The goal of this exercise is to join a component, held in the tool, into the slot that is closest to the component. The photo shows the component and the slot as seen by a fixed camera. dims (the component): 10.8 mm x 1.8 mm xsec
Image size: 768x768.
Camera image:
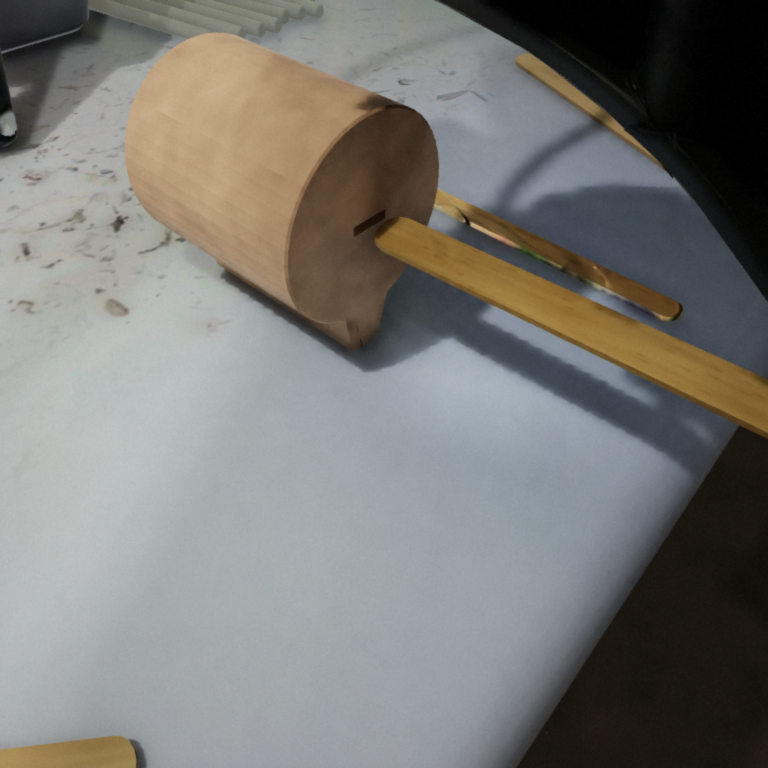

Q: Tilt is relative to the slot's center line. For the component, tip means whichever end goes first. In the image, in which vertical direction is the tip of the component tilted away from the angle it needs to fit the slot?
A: Down
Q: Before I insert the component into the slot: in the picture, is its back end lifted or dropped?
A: Lifted
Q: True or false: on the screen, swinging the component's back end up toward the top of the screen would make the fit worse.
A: True
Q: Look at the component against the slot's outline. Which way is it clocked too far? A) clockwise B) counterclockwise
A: B
